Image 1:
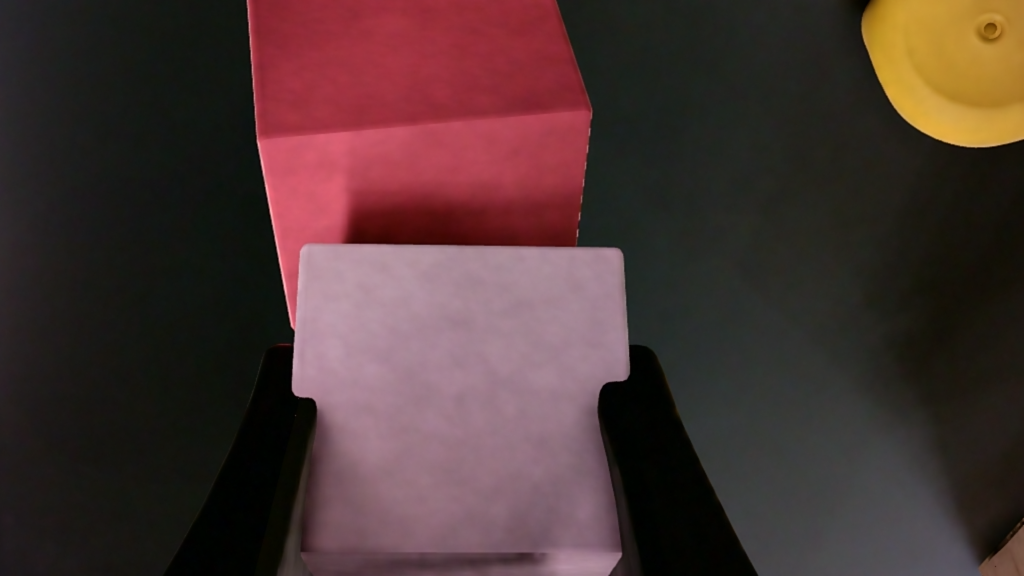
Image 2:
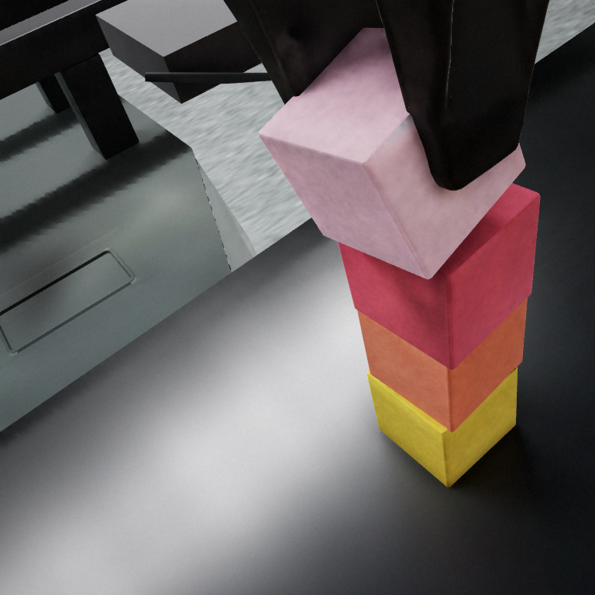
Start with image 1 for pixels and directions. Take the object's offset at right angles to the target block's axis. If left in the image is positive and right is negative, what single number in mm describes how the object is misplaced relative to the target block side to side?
-1.6 mm
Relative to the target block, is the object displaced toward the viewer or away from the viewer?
Away from the viewer
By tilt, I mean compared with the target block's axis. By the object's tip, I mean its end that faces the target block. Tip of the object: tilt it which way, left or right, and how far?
10° to the left
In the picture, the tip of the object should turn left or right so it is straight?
left
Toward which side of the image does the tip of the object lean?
Right
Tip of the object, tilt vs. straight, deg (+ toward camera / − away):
13°
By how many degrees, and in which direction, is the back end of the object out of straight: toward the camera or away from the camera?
13°, away from the camera
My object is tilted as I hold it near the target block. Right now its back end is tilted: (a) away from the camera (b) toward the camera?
a
